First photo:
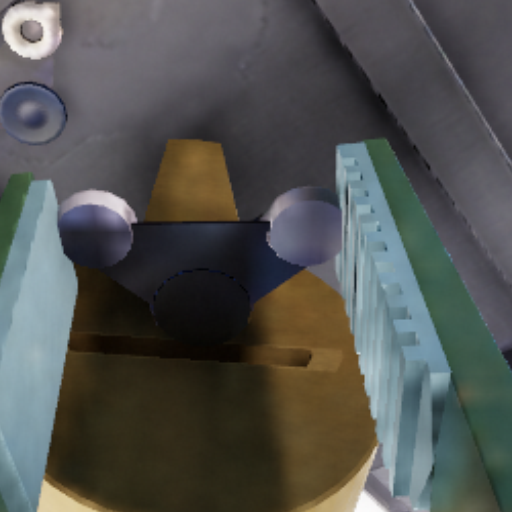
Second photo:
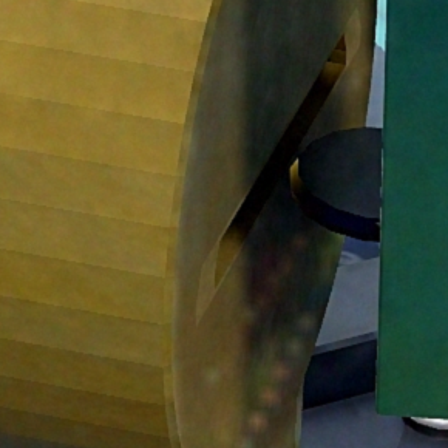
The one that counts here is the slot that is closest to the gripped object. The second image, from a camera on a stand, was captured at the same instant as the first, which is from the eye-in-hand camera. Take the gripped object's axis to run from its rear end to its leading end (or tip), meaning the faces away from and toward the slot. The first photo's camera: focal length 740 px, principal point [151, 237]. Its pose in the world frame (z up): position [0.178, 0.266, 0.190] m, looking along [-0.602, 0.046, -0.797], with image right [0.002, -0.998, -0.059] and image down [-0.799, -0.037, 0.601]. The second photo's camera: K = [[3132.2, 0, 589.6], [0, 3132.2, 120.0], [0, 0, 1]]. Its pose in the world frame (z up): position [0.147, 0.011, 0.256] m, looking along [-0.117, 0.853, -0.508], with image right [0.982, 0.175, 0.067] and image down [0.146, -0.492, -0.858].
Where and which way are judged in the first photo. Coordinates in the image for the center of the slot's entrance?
[188, 349]
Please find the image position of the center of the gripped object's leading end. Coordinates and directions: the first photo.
[202, 345]
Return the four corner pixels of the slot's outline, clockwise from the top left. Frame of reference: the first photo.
[66, 332], [311, 349], [313, 368], [62, 350]
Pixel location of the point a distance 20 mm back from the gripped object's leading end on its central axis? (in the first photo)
[201, 251]
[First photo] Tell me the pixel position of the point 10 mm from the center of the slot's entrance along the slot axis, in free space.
[191, 308]
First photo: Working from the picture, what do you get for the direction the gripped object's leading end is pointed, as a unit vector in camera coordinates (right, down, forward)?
[0.05, 0.85, 0.53]
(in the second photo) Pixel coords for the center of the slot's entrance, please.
[284, 151]
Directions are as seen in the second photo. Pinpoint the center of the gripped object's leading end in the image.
[290, 166]
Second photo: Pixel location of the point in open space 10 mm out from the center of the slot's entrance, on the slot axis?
[383, 168]
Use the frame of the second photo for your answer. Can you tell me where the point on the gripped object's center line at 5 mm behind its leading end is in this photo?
[340, 176]
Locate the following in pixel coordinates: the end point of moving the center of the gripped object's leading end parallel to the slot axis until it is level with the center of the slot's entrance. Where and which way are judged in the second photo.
[277, 164]
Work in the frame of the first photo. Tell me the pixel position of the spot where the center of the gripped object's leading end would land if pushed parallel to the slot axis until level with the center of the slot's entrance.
[201, 350]
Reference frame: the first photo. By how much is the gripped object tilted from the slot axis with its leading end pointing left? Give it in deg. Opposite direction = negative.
-5
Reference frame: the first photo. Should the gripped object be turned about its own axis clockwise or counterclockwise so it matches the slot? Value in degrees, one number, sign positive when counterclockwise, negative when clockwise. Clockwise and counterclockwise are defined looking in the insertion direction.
0
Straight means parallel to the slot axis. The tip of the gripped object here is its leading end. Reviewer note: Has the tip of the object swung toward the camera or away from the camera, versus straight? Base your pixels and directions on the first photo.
The tip has swung 4° toward the camera.
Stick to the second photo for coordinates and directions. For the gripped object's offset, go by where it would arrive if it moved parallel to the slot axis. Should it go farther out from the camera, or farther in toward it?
Farther out from the camera, 2 mm.
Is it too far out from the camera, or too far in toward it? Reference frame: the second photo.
Too far in toward the camera, 2 mm.
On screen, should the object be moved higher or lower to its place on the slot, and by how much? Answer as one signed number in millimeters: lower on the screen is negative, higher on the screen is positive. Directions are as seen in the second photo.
+1 mm
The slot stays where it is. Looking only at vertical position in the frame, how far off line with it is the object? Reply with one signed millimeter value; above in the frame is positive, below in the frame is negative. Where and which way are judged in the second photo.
-1 mm
